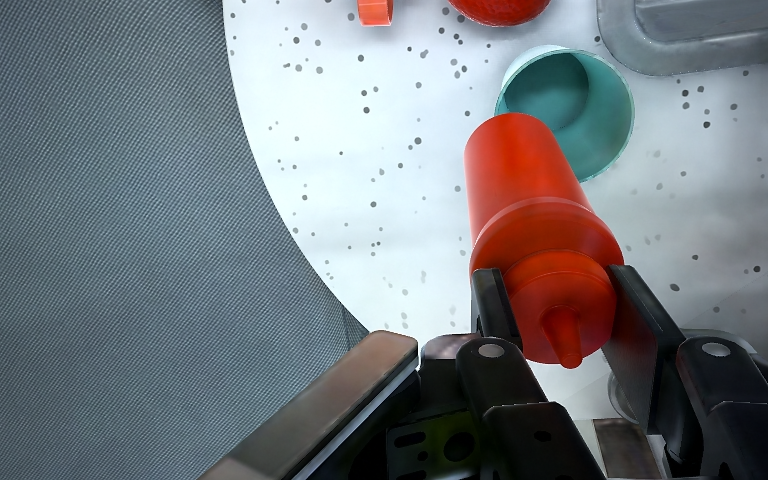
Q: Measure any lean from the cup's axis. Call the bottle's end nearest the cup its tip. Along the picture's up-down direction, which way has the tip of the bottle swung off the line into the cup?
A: Upward
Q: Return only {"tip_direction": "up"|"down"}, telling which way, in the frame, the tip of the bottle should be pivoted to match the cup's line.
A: {"tip_direction": "down"}
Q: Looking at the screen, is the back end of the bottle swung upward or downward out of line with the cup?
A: downward
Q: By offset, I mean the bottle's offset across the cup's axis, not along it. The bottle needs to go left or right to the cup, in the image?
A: Right
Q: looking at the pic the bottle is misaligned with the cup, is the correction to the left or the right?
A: to the right
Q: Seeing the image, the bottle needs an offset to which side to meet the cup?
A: The right
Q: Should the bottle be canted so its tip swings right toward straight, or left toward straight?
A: Right
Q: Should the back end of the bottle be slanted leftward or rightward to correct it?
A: It should be slanted leftward.
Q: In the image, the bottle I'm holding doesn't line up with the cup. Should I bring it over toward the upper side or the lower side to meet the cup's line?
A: upper
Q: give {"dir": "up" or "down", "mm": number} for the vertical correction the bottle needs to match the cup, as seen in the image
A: {"dir": "up", "mm": 8.7}
